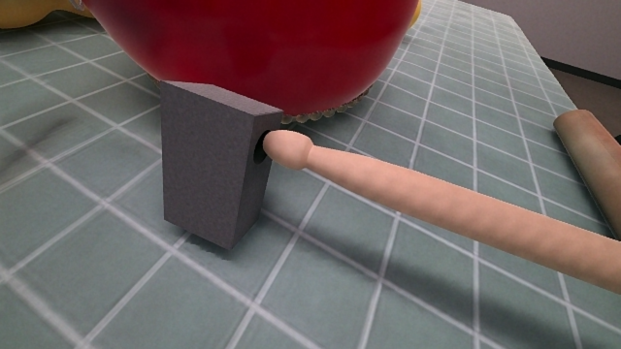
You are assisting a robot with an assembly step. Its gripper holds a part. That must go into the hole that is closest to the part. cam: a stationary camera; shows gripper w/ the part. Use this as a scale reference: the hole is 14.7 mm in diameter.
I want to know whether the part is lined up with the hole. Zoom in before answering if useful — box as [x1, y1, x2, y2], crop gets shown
[210, 40, 390, 220]
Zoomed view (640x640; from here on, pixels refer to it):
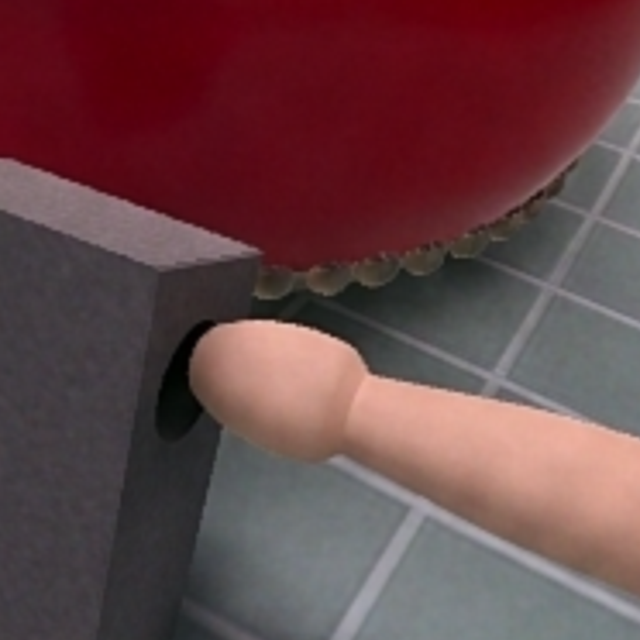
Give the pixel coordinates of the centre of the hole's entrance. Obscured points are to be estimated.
[190, 382]
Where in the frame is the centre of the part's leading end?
[199, 358]
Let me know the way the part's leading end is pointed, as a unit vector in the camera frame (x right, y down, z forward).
[-0.93, -0.35, 0.12]
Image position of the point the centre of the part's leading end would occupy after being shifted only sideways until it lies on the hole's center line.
[196, 384]
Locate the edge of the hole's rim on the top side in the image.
[213, 321]
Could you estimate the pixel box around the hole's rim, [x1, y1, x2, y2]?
[155, 319, 221, 443]
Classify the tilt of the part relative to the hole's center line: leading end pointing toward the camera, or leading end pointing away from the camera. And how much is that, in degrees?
0 deg
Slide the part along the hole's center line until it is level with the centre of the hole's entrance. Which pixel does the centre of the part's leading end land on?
[194, 356]
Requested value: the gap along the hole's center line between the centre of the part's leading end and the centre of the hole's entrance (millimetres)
1 mm
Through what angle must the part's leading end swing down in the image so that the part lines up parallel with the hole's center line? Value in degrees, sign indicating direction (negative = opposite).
-1
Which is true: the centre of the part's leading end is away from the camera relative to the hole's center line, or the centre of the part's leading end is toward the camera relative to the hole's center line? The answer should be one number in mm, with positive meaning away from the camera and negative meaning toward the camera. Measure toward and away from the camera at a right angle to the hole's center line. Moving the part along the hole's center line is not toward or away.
-2
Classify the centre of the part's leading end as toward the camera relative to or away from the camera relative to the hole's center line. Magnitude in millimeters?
Toward, 2 mm
